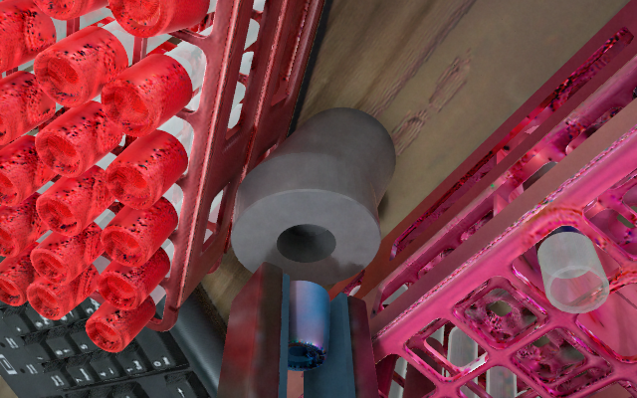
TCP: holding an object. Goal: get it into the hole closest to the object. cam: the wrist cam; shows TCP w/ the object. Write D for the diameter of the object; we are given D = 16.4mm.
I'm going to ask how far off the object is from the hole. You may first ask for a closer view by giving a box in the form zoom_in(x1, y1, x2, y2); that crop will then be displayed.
zoom_in(160, 140, 400, 380)
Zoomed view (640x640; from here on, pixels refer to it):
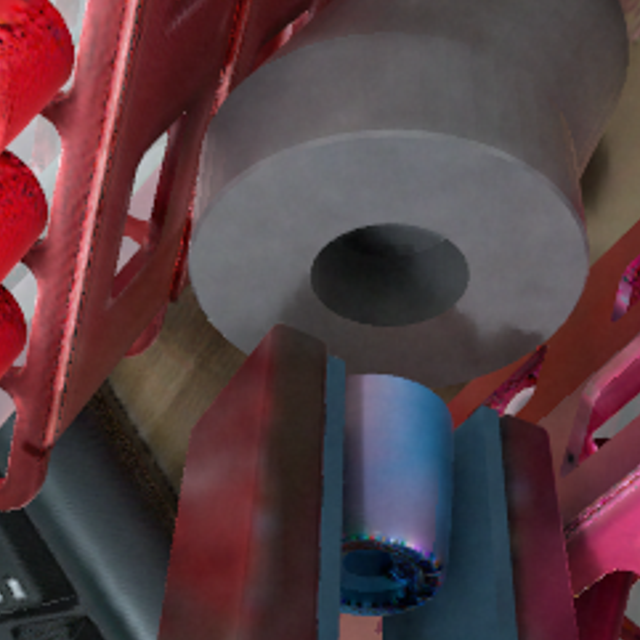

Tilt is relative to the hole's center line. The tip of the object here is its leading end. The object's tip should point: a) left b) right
a

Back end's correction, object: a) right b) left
a
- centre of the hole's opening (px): (389,277)
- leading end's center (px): (374,421)
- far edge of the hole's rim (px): (390,326)
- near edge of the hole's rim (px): (389,223)
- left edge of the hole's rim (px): (309,278)
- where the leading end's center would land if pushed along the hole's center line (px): (374,278)
